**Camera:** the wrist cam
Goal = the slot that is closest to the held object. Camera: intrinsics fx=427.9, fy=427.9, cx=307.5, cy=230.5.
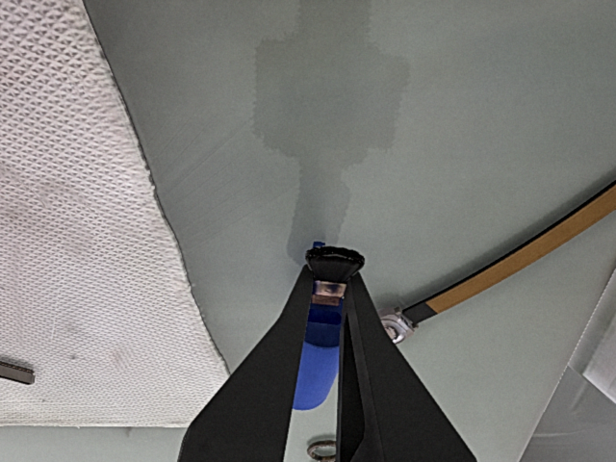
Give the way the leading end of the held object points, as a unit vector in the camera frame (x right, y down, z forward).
[-0.06, 0.53, 0.85]

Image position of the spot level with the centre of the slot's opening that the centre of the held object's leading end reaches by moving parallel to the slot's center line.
(323, 307)

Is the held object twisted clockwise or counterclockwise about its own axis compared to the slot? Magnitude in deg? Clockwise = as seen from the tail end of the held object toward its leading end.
clockwise, 3°

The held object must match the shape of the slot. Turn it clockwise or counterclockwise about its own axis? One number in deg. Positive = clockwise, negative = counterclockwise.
-3

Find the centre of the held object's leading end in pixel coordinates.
(325, 301)

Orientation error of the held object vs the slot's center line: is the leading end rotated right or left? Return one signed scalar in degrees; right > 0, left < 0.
2

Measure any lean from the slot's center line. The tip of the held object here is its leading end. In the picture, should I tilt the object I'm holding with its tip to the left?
Yes

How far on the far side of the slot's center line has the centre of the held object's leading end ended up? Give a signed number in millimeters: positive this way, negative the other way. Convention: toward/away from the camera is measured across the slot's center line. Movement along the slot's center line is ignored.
4.8

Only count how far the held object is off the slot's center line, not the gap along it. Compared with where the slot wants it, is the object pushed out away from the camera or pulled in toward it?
Pushed out

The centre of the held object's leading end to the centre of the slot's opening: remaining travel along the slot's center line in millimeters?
3.3 mm

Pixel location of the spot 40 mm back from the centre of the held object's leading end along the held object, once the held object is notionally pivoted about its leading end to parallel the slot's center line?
(350, 225)

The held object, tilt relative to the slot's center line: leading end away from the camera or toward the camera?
away

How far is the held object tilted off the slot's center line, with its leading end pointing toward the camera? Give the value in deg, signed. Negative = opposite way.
-19

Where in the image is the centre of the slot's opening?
(321, 316)

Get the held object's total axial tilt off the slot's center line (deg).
19°
